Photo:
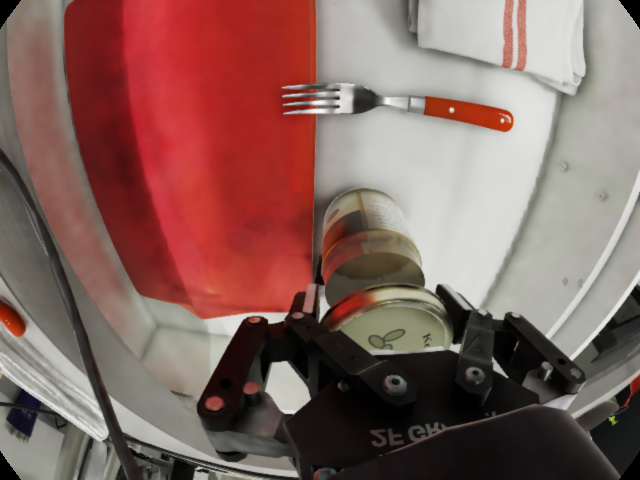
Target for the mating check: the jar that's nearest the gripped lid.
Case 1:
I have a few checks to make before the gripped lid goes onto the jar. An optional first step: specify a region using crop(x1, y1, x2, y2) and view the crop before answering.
crop(280, 180, 520, 420)
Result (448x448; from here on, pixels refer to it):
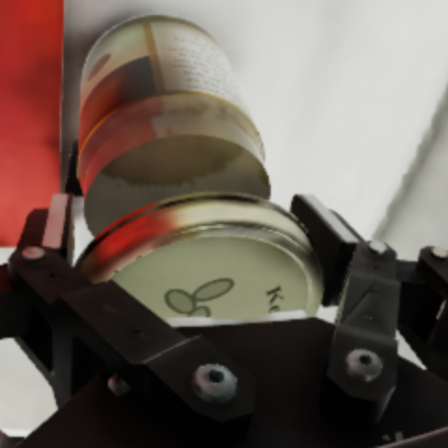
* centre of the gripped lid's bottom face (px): (194, 295)
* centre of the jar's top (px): (178, 209)
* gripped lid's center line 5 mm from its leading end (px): (197, 307)
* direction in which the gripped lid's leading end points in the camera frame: [0.03, -0.43, 0.90]
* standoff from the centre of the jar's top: 39.0 mm
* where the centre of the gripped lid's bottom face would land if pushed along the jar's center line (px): (179, 201)
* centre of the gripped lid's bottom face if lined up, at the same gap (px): (193, 302)
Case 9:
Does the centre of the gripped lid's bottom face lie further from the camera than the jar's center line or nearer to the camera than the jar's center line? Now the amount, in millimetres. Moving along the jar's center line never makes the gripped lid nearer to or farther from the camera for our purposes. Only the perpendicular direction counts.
nearer, 4.2 mm
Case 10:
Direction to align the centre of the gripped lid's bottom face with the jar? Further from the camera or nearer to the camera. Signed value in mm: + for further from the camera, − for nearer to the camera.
4.2
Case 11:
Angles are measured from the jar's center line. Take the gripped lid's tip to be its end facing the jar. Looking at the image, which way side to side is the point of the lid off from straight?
Left
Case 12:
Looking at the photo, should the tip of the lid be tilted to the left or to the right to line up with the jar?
To the right.
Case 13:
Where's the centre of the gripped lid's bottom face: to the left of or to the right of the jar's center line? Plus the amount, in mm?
right, 0.7 mm
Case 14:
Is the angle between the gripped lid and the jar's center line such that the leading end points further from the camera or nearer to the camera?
further
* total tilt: 10°
